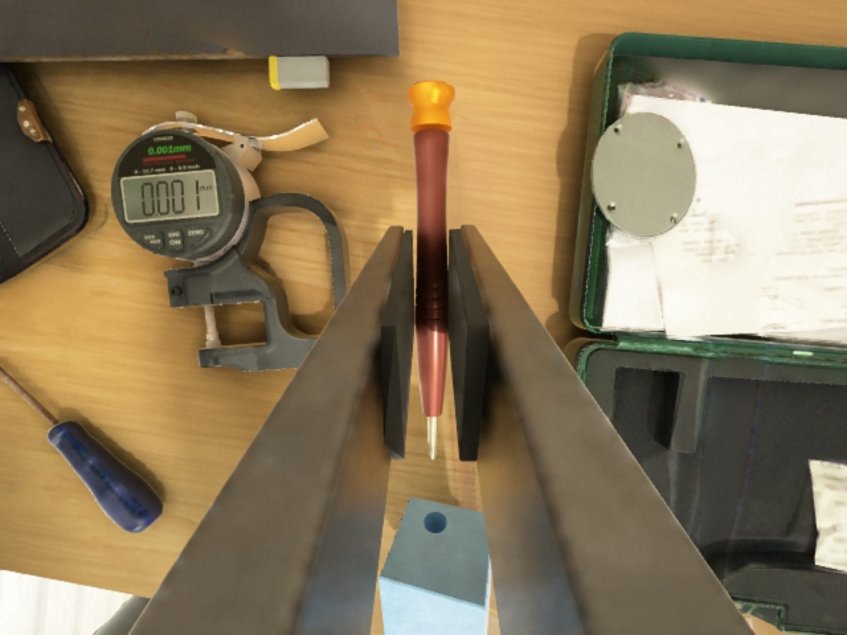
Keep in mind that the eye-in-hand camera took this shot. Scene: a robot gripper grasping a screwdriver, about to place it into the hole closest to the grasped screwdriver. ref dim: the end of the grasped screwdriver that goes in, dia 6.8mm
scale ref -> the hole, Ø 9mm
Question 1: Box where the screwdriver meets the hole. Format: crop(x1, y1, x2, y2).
crop(320, 360, 530, 570)
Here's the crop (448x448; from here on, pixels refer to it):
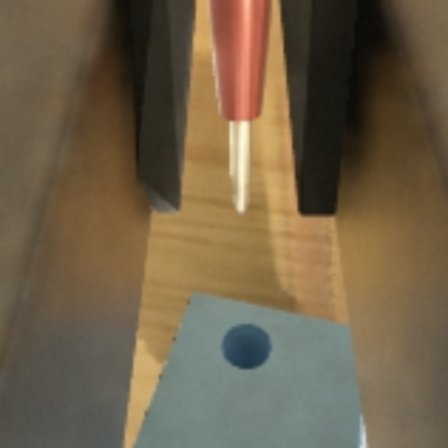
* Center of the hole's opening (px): x=246, y=345
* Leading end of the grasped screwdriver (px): x=241, y=215
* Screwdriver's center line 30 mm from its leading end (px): x=240, y=47
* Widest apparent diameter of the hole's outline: 50 px
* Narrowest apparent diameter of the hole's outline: 45 px
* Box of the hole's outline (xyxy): [221, 323, 271, 369]
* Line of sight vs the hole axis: 40°
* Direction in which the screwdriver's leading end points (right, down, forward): [0.01, 0.96, 0.29]
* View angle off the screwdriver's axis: 49°
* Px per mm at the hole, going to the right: 5.6
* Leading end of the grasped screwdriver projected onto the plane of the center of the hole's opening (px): x=246, y=362
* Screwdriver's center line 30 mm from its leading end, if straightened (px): x=236, y=49
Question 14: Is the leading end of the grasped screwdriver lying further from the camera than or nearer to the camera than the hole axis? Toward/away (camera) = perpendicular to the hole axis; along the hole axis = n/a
Nearer
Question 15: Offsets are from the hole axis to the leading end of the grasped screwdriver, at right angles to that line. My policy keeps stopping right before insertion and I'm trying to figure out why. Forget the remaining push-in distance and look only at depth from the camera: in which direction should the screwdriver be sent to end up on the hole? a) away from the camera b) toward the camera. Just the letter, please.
a
